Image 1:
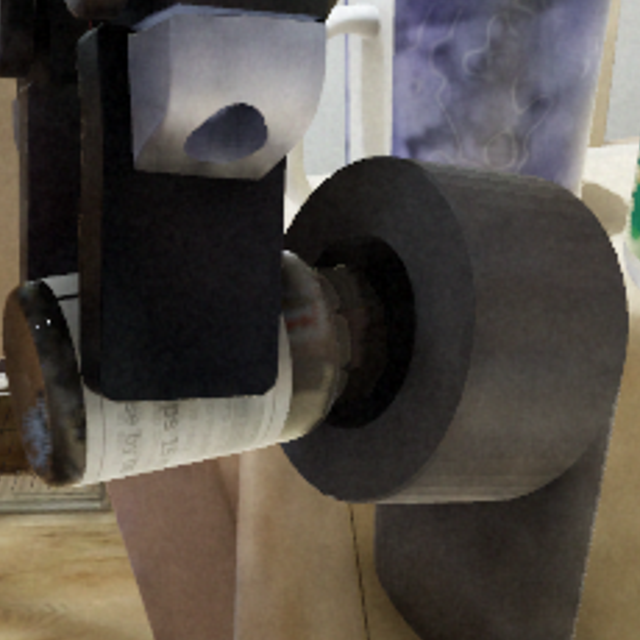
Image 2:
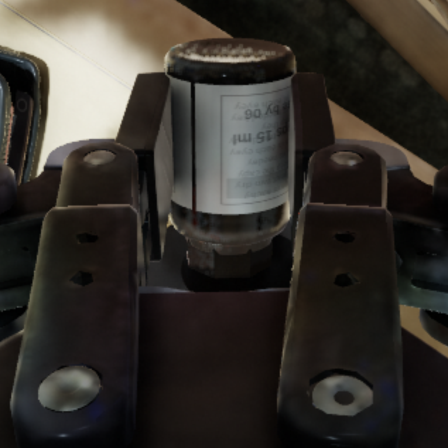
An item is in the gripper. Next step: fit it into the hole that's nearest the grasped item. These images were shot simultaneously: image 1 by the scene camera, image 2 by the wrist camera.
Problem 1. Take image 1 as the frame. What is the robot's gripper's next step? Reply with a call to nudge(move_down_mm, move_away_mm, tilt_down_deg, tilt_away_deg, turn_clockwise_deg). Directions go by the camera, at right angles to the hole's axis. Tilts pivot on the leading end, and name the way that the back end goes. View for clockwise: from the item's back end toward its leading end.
nudge(0.1, 3.1, -12, -4, 0)
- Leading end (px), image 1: (348, 331)
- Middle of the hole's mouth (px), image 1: (348, 332)
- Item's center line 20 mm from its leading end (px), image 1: (215, 355)
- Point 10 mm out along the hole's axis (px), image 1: (287, 328)
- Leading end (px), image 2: (228, 258)
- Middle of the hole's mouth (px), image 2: (243, 266)
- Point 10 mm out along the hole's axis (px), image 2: (241, 229)
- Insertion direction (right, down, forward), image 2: [0.06, 0.83, 0.56]
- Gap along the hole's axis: 2.4 mm
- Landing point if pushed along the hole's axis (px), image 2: (229, 267)
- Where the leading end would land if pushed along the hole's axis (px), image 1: (362, 332)
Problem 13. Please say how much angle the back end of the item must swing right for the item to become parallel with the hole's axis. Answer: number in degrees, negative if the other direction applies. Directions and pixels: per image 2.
-4
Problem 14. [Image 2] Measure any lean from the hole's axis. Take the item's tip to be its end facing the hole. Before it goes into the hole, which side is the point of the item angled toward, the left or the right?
It's angled toward the left.
